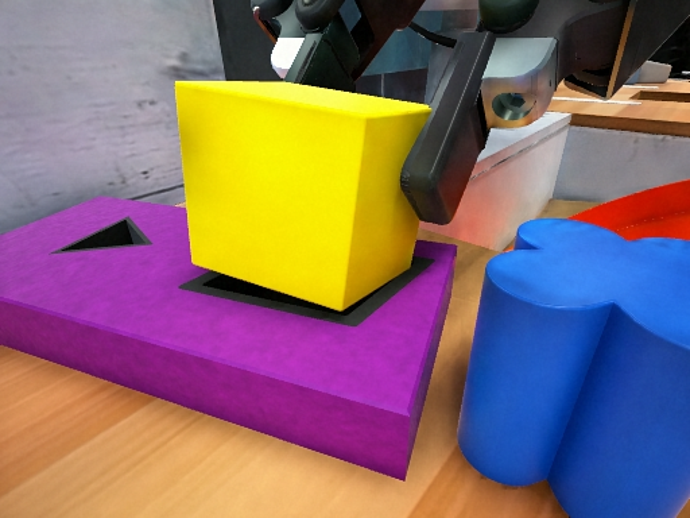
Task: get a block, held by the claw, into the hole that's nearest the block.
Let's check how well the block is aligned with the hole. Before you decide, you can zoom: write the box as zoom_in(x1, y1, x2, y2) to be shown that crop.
zoom_in(80, 20, 470, 410)
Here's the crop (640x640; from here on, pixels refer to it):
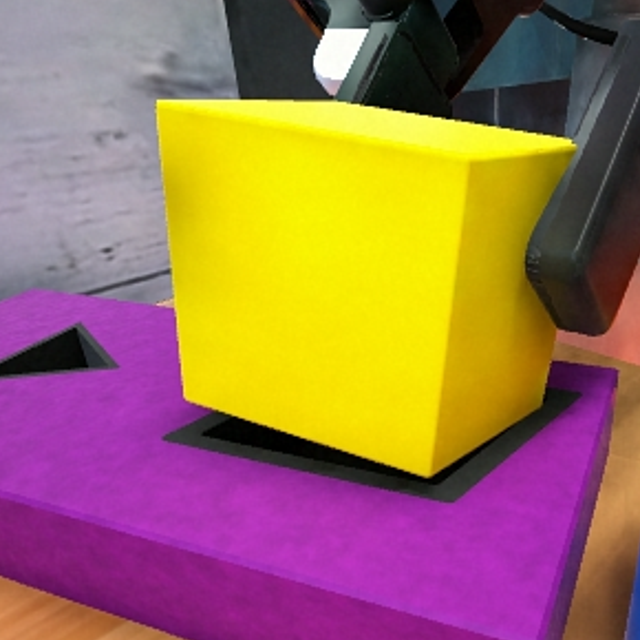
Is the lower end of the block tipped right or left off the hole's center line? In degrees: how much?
Left, 7.9 deg
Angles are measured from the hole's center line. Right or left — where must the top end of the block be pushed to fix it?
It must be pushed to the left.
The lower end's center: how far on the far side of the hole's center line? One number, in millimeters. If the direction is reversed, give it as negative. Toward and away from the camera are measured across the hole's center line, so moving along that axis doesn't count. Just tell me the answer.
-4
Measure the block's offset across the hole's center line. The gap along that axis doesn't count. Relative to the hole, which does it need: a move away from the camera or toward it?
away
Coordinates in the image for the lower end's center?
(371, 404)
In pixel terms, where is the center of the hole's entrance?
(380, 415)
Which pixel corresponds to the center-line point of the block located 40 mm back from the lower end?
(391, 126)
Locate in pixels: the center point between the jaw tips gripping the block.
(430, 281)
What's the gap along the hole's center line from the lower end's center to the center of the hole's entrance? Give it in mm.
4 mm
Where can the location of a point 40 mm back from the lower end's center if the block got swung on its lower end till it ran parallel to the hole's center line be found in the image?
(347, 125)
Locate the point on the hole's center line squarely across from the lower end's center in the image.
(378, 392)
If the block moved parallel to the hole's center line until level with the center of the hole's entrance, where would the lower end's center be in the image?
(373, 427)
